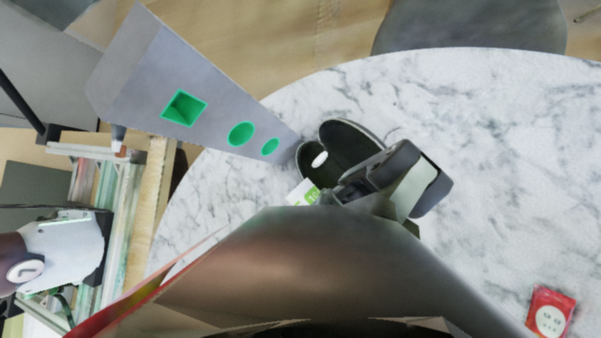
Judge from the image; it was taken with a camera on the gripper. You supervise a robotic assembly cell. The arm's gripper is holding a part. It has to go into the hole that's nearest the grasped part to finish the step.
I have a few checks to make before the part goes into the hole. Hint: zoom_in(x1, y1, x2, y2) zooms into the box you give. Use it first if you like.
zoom_in(220, 110, 340, 230)
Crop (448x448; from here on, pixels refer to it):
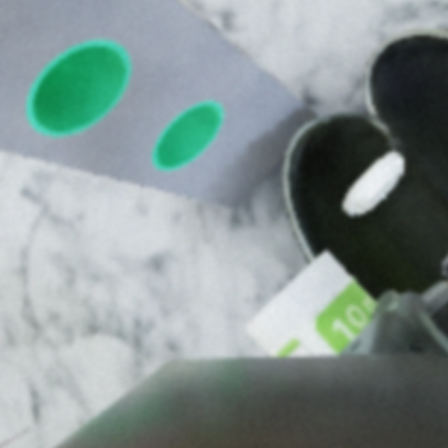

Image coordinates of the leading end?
[285, 288]

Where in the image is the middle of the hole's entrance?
[81, 90]

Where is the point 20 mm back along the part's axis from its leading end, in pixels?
[340, 346]

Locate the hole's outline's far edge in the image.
[103, 112]

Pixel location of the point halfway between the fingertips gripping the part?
[365, 366]

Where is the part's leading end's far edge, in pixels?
[286, 290]

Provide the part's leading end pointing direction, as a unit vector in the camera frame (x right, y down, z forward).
[-0.69, -0.72, 0.08]

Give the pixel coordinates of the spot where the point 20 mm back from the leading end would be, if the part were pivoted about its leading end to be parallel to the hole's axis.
[340, 346]

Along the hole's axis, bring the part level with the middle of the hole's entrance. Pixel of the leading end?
[92, 86]

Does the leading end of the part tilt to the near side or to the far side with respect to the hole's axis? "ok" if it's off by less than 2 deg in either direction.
Near side

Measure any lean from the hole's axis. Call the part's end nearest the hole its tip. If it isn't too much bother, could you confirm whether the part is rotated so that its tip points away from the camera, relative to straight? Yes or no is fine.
No

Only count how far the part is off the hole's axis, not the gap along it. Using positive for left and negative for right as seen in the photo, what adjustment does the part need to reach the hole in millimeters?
+3.0 mm

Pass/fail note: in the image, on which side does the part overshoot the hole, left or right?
Right

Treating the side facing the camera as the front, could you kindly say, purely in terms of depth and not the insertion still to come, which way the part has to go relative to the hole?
Toward the front

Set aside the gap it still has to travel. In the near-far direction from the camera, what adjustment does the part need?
Move it nearer the camera.
